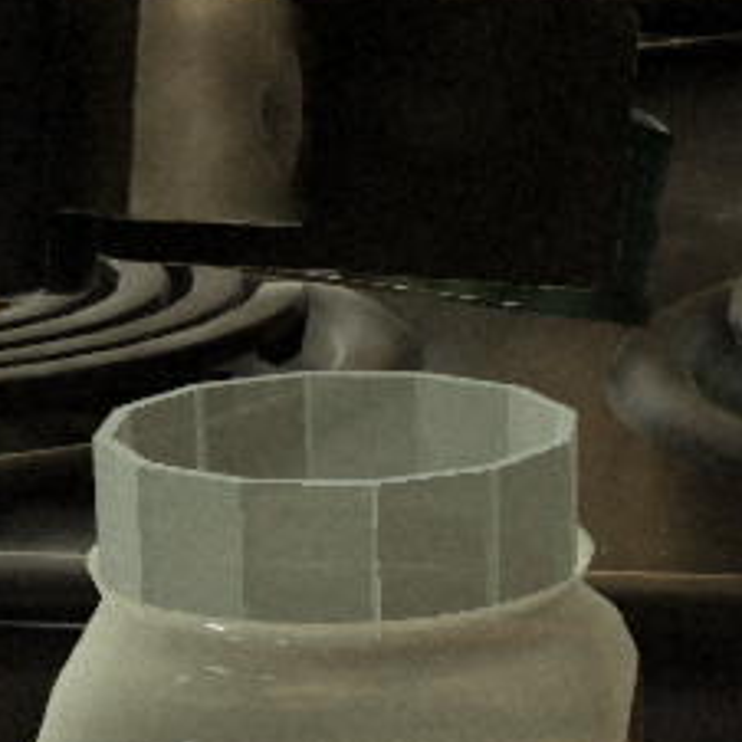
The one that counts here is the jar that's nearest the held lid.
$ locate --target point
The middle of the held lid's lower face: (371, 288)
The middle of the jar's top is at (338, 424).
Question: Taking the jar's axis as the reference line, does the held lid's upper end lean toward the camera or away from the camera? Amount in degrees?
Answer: 12° away

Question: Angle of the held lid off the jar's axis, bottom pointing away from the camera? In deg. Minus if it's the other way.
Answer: -12

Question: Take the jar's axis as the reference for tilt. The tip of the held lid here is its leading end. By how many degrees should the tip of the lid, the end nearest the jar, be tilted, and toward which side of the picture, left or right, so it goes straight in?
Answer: 9° to the right

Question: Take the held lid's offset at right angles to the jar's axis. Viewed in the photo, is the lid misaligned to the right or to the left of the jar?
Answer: Right

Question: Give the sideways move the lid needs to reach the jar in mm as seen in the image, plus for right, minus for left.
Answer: -2.9 mm

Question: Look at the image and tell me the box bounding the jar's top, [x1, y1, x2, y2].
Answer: [96, 371, 576, 484]

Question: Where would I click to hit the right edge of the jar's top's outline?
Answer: (579, 419)

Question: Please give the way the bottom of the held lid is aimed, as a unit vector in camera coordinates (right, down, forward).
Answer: [-0.15, 0.98, 0.11]

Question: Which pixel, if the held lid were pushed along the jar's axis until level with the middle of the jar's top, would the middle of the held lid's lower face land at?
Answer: (374, 421)
